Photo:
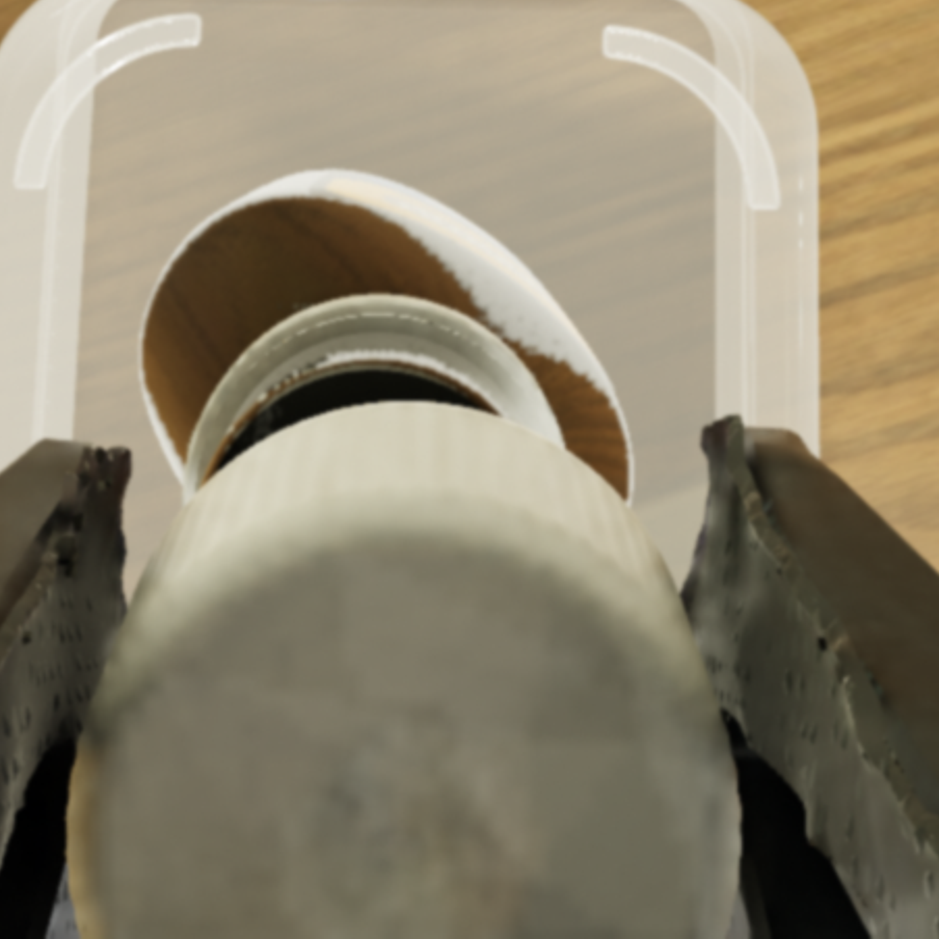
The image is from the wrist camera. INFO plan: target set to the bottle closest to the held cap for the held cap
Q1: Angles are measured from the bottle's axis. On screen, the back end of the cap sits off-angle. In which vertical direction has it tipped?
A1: Down

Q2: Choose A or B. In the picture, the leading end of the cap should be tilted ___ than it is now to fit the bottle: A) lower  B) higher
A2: A

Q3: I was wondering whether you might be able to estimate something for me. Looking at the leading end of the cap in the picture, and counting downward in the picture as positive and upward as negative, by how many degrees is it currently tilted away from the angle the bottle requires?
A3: -4°

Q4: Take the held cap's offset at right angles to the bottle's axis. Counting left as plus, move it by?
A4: 3 mm

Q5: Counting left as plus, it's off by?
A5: -3 mm
